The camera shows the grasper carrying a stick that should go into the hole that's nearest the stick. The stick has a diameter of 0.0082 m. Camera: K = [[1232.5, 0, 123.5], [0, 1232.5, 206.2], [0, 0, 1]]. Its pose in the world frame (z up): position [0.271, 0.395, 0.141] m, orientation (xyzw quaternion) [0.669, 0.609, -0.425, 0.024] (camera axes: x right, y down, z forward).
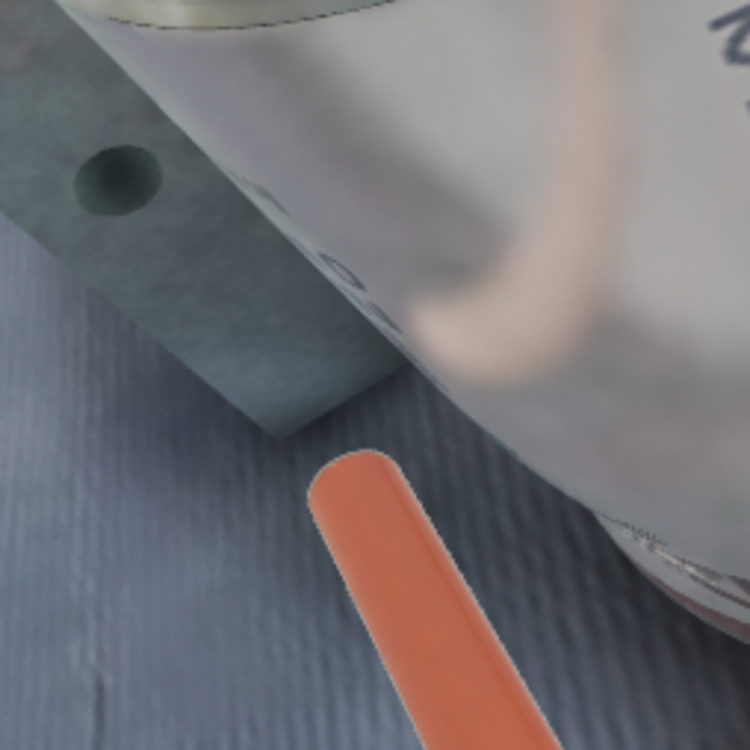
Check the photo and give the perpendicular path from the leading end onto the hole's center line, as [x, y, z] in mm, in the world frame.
[4.2, -9.2, 1.3]
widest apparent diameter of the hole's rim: 93 px
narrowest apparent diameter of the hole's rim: 68 px
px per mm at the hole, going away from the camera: 6.5
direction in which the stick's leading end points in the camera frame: [-0.22, -0.53, 0.82]
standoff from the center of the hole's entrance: 47.8 mm

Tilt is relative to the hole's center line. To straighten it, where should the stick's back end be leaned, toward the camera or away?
It should be leaned away from the camera.

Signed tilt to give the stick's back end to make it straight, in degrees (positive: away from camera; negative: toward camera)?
+9°

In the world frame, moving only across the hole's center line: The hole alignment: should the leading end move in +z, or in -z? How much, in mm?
+z, 1.3 mm
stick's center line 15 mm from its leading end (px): (429, 631)
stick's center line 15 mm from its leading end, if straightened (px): (426, 650)
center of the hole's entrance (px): (118, 182)
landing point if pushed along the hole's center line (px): (195, 134)

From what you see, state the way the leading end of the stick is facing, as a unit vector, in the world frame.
[-0.86, -0.50, -0.13]
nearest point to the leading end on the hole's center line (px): (247, 542)

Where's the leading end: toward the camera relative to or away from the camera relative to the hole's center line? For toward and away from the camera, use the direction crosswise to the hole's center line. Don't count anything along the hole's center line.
toward

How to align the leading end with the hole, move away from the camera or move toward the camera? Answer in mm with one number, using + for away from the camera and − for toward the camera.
2.3

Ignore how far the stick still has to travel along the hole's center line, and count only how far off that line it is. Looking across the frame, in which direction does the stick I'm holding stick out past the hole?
To the right.

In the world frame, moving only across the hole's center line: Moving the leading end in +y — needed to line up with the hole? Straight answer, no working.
no
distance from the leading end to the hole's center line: 10.2 mm
